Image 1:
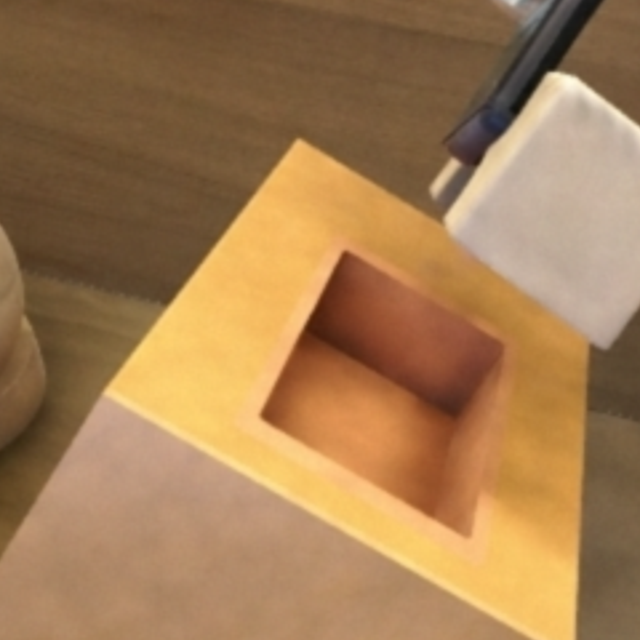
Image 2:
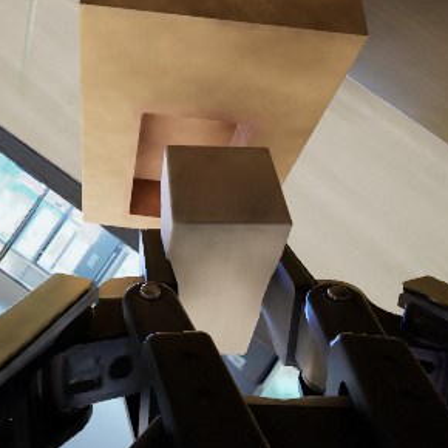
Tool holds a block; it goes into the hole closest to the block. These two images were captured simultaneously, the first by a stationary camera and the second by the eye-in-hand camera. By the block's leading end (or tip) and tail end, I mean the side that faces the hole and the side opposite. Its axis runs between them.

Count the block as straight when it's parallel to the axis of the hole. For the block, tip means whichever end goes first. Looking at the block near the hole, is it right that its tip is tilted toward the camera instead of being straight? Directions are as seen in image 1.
Yes
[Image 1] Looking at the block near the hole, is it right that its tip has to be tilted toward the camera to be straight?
No
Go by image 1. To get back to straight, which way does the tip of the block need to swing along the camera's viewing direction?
Away from the camera
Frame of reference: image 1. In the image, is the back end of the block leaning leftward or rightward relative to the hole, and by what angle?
Rightward, 3.5°
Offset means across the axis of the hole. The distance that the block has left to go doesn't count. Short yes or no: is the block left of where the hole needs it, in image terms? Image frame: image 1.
No
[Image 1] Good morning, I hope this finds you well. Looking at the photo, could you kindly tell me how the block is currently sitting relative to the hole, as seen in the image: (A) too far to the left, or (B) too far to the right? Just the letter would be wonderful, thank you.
B
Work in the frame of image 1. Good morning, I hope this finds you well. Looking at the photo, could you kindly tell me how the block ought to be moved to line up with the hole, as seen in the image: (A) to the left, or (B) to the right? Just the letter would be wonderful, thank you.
A
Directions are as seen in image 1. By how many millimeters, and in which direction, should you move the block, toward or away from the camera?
10.8 mm toward the camera
